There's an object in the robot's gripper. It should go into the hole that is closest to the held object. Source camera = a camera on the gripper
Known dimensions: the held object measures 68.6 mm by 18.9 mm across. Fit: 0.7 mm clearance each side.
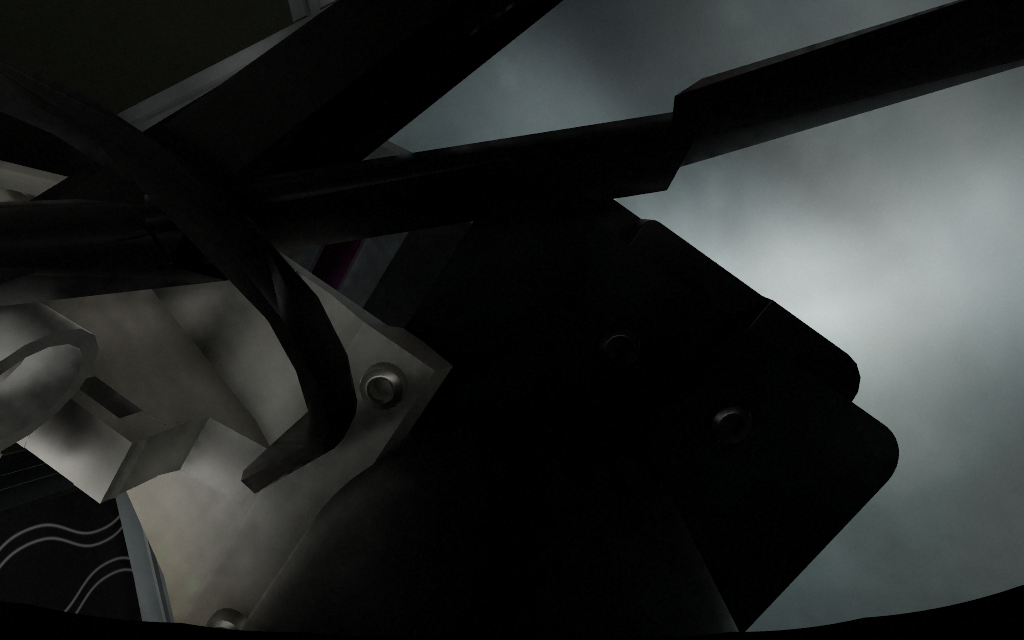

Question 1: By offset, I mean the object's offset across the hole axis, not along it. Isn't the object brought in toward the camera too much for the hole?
Yes

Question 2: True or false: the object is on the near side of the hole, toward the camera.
True

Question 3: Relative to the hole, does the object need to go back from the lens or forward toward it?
Back from the lens, 21 mm.

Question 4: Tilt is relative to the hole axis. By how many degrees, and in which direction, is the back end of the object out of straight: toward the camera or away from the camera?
4.1°, away from the camera

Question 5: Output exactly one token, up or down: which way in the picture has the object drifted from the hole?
up

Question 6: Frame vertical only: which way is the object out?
Toward the top
